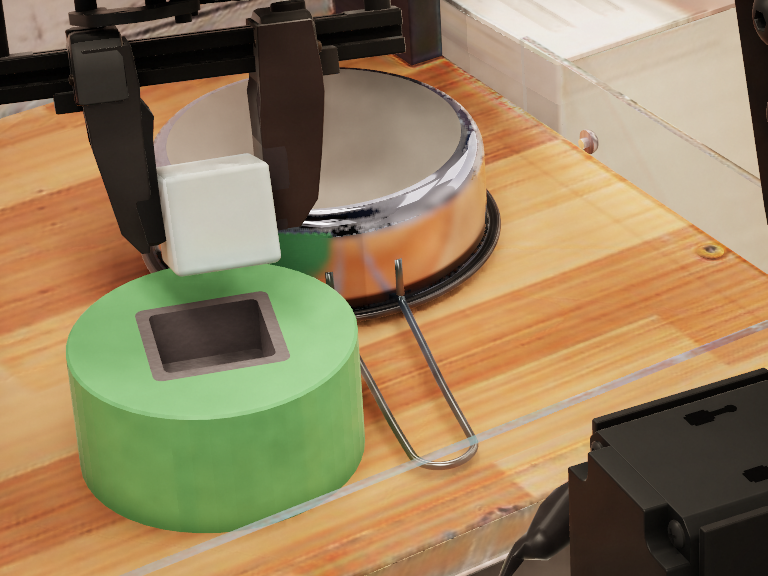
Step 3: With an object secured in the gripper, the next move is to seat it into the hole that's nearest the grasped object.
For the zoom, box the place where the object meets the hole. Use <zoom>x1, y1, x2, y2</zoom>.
<zoom>20, 60, 390, 430</zoom>
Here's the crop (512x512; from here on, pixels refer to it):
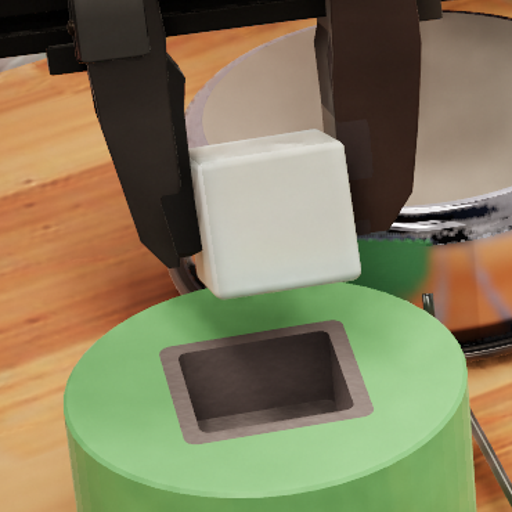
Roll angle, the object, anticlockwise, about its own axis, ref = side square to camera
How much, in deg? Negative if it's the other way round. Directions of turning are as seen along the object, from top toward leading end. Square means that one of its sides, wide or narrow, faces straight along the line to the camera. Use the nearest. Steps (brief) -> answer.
Across its leading end, its midline runs from (206, 292) to (352, 270)
Square to the camera, that would run from (205, 290) to (352, 271)
So it's rolled about 7° anticlockwise
Answer: 7
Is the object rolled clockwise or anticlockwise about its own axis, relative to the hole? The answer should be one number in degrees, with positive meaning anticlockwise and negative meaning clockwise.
1
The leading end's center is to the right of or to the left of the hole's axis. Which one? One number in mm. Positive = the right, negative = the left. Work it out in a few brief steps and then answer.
Leading end at (279, 281), hole at (265, 380)
Gap along the axis ≈ 16.9 mm
Pushed straight in, it lands at (287, 365)
Its miss has a component of 23.9 px to the right
Scale that way ≈ 5.89 px/mm
Offset = 23.9 / 5.89 = 4.1 mm
Answer: 4.1
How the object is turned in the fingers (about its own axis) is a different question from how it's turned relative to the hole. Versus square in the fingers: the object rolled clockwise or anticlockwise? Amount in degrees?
anticlockwise, 4°
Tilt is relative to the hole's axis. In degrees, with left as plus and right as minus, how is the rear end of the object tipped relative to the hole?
+2°
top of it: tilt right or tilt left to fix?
right
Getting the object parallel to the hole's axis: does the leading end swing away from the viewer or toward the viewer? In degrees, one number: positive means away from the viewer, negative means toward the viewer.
22
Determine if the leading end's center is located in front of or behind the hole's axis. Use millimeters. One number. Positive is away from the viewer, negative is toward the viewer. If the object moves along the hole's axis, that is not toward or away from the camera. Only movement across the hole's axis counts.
4.1
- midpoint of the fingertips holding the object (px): (270, 244)
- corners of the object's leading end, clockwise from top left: (197, 282), (340, 260), (364, 280), (215, 302)
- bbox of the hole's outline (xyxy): [176, 329, 355, 434]
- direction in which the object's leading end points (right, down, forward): [0.12, 0.98, 0.17]
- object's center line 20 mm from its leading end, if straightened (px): (269, 177)
